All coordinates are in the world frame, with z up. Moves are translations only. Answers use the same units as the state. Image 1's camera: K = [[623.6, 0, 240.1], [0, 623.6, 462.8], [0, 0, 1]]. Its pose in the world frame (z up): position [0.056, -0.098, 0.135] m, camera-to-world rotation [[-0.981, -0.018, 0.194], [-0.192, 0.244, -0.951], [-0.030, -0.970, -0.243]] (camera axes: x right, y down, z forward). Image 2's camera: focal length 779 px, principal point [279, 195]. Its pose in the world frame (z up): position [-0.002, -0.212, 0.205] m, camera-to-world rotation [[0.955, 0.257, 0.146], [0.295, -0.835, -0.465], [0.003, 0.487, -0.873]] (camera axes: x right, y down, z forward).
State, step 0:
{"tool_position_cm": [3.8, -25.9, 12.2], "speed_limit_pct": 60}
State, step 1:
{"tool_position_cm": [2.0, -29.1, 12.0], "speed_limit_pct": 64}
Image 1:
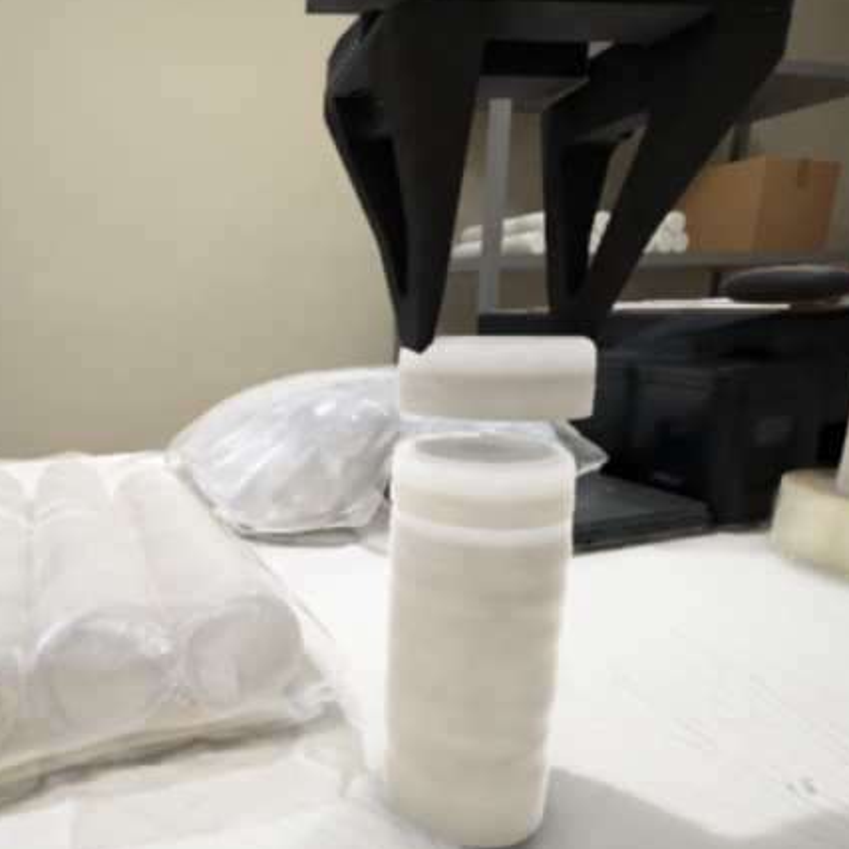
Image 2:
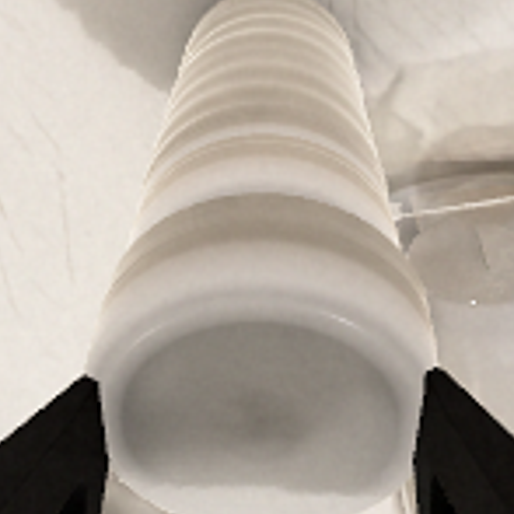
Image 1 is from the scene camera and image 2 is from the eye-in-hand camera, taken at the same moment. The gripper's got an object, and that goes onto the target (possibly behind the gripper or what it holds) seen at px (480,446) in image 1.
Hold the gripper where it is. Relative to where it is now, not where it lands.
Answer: [0.0, 0.0, 0.0]
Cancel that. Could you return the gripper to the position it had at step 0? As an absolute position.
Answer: [3.8, -25.9, 12.2]
